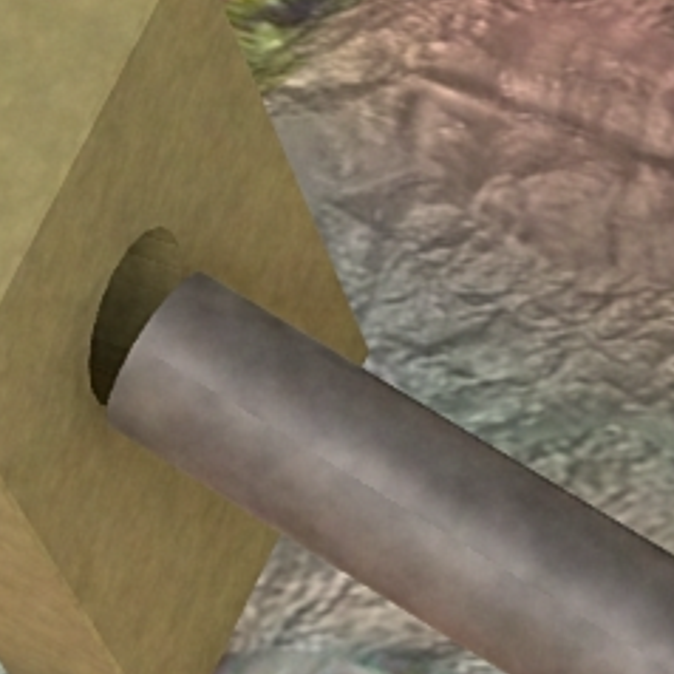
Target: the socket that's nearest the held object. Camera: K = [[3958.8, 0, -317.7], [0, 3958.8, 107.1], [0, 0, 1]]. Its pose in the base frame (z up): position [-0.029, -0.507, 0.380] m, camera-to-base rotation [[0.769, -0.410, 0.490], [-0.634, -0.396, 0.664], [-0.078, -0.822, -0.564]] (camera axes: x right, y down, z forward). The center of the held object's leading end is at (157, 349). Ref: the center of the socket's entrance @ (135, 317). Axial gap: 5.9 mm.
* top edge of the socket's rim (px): (166, 227)
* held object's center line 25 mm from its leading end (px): (330, 455)
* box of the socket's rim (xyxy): [88, 225, 181, 407]
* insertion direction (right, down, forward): [-0.82, -0.27, 0.51]
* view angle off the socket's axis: 67°
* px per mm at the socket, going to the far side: 3.2
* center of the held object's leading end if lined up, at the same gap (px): (177, 331)
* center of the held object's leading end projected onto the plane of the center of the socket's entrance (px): (115, 335)
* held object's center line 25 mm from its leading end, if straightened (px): (340, 412)
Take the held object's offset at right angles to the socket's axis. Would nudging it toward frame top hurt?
No
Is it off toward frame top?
No
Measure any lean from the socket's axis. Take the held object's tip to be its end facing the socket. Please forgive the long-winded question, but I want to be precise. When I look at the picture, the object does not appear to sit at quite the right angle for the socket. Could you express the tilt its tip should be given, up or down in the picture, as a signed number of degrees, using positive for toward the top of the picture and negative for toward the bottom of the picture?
-12°
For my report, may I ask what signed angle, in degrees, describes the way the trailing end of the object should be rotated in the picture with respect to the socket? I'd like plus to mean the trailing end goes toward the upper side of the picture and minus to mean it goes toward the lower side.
+12°
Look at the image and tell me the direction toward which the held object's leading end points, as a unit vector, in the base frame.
[-0.23, 0.94, 0.25]
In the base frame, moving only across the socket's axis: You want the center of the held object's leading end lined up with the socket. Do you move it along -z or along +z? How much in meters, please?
0.001 m -z
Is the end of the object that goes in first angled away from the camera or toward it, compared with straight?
toward
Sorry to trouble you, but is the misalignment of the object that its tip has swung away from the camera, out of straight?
No
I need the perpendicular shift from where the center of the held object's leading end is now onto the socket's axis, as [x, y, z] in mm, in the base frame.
[4.9, 1.4, -0.6]
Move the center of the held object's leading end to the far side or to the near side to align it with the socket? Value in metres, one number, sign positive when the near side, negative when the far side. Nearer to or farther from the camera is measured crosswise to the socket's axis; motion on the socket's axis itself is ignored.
-0.004
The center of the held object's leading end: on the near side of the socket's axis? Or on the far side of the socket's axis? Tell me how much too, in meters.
0.004 m to the near side
